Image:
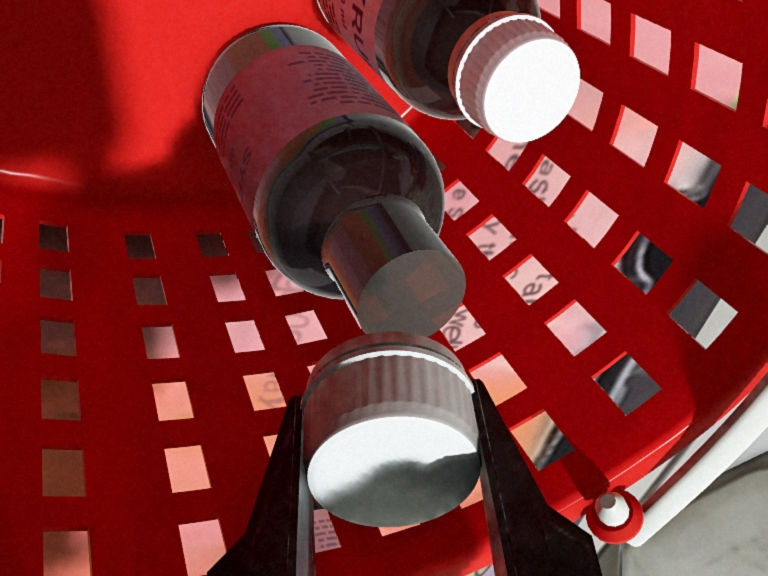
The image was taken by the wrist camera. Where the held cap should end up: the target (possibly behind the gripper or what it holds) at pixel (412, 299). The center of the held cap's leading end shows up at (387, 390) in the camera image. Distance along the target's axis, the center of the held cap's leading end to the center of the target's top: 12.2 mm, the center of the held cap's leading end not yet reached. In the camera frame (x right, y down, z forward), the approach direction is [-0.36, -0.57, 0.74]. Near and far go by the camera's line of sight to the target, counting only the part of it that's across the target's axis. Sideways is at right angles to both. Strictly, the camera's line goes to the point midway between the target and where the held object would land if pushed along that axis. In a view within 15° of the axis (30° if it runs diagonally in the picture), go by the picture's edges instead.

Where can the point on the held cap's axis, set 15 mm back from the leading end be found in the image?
(392, 457)
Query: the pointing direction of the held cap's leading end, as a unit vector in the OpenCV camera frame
[-0.06, -0.62, 0.78]
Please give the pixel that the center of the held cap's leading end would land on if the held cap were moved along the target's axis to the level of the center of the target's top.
(363, 347)
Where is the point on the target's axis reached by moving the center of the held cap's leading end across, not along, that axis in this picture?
(439, 340)
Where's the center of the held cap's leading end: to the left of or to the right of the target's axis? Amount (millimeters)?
left, 12 mm
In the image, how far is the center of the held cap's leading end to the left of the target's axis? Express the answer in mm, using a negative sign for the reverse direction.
12
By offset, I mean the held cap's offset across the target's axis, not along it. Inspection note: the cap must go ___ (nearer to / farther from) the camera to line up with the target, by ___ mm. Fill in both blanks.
Nearer to, 4 mm
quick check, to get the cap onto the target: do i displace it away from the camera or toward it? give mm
toward the camera, 4 mm
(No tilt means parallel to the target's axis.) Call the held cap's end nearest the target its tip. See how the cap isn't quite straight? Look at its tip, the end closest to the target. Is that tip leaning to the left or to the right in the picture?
Right
